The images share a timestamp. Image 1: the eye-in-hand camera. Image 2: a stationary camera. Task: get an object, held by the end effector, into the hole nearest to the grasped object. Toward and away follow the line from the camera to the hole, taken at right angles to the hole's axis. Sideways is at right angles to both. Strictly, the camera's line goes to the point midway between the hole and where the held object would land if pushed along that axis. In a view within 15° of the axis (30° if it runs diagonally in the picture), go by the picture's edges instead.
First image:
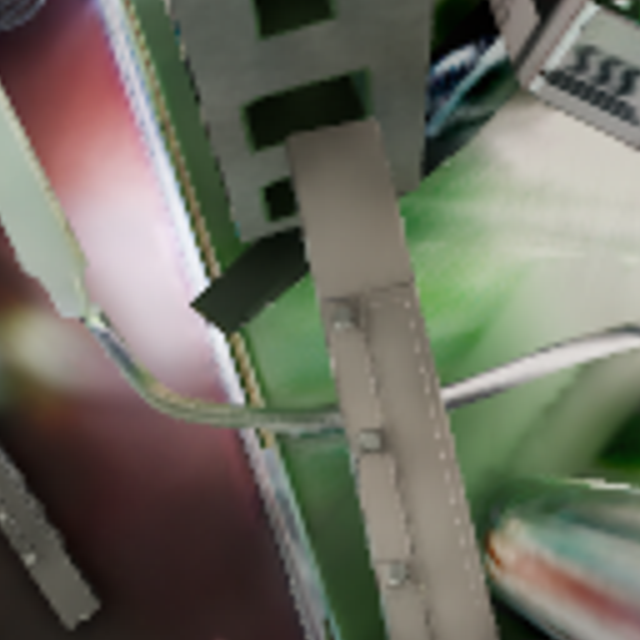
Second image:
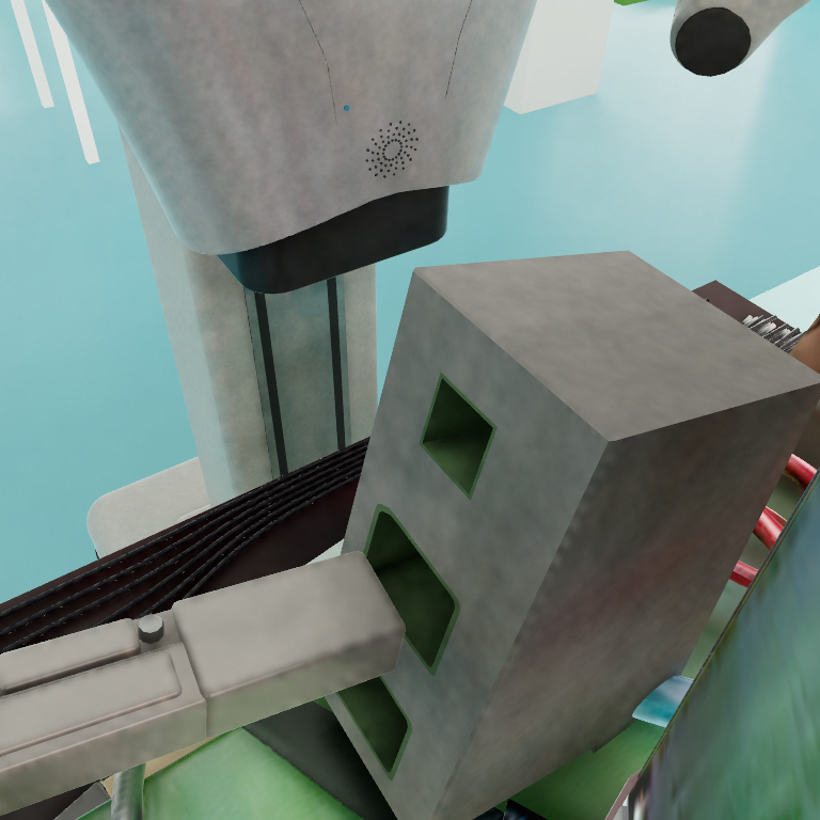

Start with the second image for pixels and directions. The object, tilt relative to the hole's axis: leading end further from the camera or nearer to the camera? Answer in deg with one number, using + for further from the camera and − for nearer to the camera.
-7.2

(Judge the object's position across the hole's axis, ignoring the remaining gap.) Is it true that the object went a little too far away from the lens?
No

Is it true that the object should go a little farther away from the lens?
Yes

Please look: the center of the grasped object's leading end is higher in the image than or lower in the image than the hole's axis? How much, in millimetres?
Lower, 2.1 mm

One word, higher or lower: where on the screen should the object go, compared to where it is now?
higher

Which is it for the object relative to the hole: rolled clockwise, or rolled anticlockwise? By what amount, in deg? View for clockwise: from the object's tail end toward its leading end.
Clockwise, 0.8°

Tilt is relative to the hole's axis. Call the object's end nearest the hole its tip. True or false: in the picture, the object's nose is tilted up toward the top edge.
False

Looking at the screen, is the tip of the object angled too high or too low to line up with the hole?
Too low
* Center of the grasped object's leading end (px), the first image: [331, 137]
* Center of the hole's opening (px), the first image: [308, 110]
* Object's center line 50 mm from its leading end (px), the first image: [387, 389]
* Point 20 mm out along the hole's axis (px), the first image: [338, 200]
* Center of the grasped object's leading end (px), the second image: [380, 607]
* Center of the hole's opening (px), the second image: [405, 585]
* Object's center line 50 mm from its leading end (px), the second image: [64, 709]
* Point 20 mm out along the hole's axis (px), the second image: [305, 621]
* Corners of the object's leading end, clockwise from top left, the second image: [362, 546], [410, 628], [398, 671], [353, 590]
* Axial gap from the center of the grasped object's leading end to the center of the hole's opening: 7.1 mm
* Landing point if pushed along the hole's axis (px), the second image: [413, 595]
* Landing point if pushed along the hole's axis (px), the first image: [320, 106]
